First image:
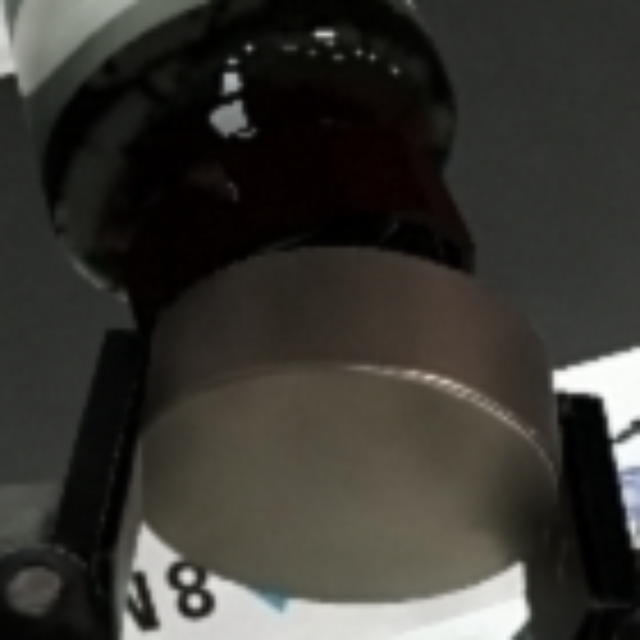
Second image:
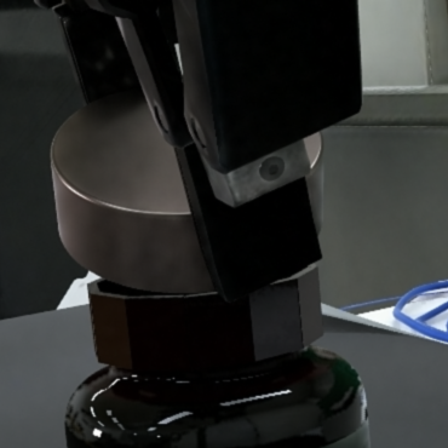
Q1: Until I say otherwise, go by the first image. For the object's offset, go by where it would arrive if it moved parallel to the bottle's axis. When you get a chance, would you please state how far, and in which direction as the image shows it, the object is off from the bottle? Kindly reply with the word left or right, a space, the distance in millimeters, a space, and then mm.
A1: right 0.7 mm
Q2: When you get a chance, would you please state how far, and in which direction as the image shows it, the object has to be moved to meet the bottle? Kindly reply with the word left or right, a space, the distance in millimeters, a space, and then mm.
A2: left 0.7 mm
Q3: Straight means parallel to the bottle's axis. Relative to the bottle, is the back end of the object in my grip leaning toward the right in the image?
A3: No
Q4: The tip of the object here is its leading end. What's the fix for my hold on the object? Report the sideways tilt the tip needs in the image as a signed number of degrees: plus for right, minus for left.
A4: -20°
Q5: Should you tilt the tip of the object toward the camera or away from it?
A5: toward
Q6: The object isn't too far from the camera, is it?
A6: No, it isn't.
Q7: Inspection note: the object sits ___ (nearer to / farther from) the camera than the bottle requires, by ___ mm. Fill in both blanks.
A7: Nearer to, 0.7 mm
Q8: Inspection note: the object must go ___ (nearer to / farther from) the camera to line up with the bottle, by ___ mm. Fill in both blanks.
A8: Farther from, 0.7 mm
